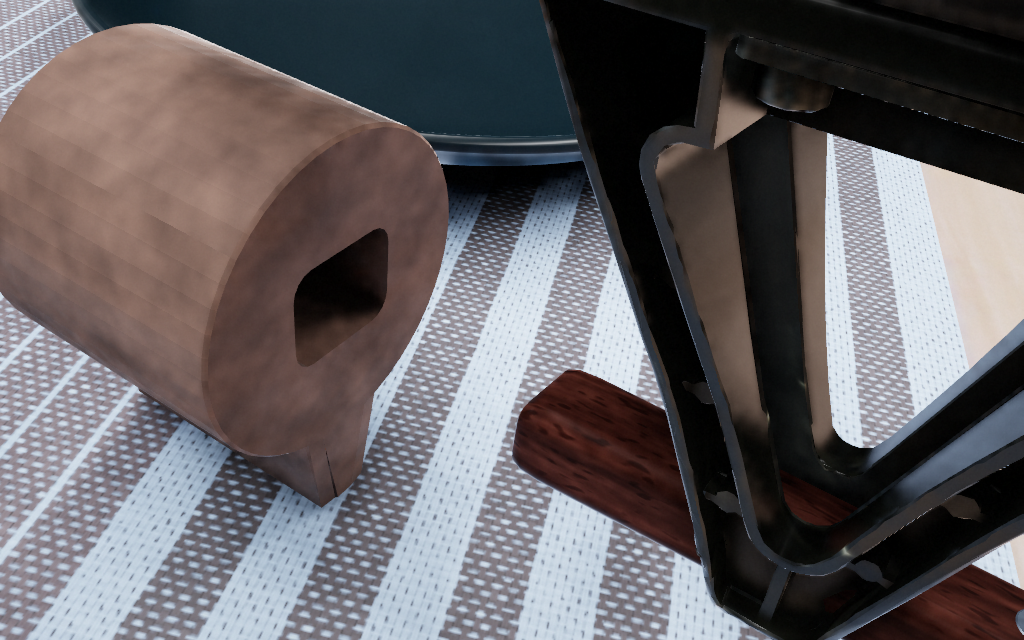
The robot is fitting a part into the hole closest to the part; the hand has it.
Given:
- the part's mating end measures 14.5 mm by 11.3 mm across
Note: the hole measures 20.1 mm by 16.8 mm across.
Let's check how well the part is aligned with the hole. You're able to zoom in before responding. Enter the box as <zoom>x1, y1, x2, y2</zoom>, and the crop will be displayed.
<zoom>40, 10, 670, 640</zoom>
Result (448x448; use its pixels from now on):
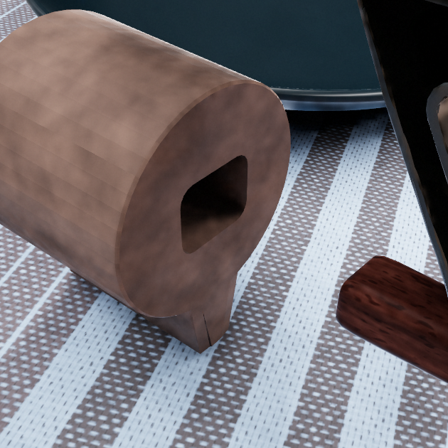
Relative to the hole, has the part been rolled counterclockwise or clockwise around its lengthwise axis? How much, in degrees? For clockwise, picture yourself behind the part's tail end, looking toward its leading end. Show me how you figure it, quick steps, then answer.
Across its leading end, its midline runs from (349, 306) to (358, 264)
Matched to the hole, that would run from (351, 305) to (356, 265)
So it's rolled about 7° clockwise
Answer: clockwise, 7 deg
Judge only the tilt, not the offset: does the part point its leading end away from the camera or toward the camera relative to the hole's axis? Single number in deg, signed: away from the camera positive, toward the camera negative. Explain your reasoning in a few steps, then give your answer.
If it were straight, the part would be seen about 72° from end-on
It's seen about 70° from end-on
Its tail end leans 72 - 70 = 2° toward the camera, so its leading end points away from the camera
Answer: +2
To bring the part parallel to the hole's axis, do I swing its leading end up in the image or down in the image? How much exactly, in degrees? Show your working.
Leading end at (353, 285)
10 mm back along its center line: (399, 309)
If it were straight, that would be at (399, 310)
The difference has a component of 0.6 px up in the image
At about 5.49 px/mm, that's 0.6 / 5.49 = 0.1 mm
Its tail end leans asin(0.1 / 10) = 1° that way, so its leading end points down in the image
Answer: up, 1 deg
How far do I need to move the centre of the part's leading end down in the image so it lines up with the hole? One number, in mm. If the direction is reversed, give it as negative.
-1.5
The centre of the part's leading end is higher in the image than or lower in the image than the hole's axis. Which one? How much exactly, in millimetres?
lower, 1.5 mm
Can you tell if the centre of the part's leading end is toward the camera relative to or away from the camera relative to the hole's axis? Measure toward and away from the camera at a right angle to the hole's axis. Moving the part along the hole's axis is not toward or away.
away
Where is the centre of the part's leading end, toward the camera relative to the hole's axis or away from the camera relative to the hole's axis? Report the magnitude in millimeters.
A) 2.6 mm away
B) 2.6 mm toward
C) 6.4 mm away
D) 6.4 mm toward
A
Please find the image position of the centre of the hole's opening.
(215, 204)
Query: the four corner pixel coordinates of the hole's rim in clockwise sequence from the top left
(179, 193), (248, 149), (246, 213), (182, 260)
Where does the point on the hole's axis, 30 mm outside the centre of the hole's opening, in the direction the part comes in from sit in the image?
(338, 269)
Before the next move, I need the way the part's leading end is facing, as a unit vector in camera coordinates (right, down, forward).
[-0.83, -0.40, 0.40]
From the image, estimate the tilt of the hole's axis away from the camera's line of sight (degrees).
59 deg
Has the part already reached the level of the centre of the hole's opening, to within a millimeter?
no
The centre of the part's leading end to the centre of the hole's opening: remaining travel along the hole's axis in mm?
33.3 mm
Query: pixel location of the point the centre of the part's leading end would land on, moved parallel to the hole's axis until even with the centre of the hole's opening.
(218, 213)
